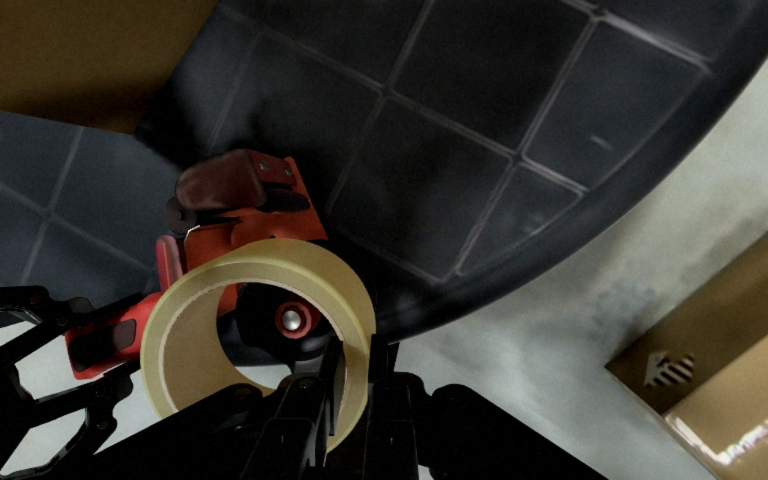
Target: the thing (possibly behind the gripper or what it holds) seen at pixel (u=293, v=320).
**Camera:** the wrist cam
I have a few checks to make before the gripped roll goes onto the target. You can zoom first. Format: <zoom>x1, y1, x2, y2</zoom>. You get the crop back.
<zoom>190, 190, 460, 460</zoom>
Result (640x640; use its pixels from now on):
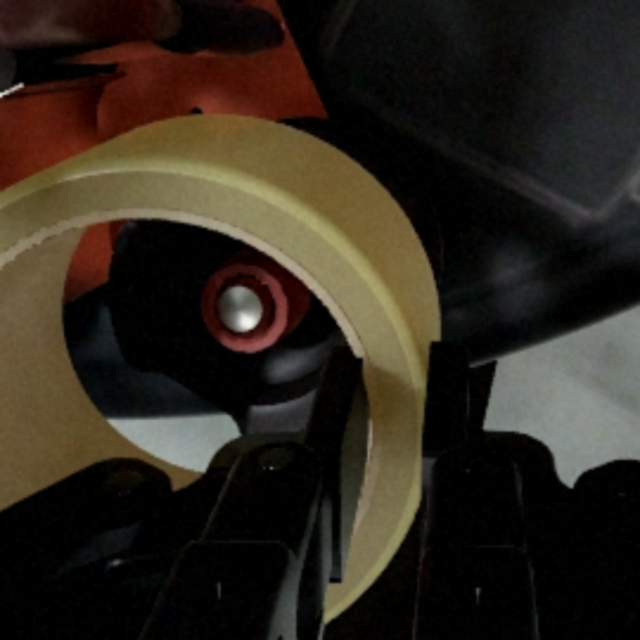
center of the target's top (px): (244, 308)
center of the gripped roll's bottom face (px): (227, 322)
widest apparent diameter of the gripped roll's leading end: 426 px
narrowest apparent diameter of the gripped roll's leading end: 397 px
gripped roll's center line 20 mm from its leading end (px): (202, 359)
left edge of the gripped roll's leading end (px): (16, 323)
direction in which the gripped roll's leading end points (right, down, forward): [0.01, -0.16, 0.99]
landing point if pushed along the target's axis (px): (239, 312)
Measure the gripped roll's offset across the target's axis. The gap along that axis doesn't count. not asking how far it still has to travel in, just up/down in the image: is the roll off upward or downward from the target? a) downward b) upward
a
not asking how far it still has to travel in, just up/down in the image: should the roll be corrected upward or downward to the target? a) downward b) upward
b
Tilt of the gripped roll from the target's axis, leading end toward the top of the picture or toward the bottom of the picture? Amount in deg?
4° up
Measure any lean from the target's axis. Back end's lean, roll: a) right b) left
a
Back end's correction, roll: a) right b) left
b
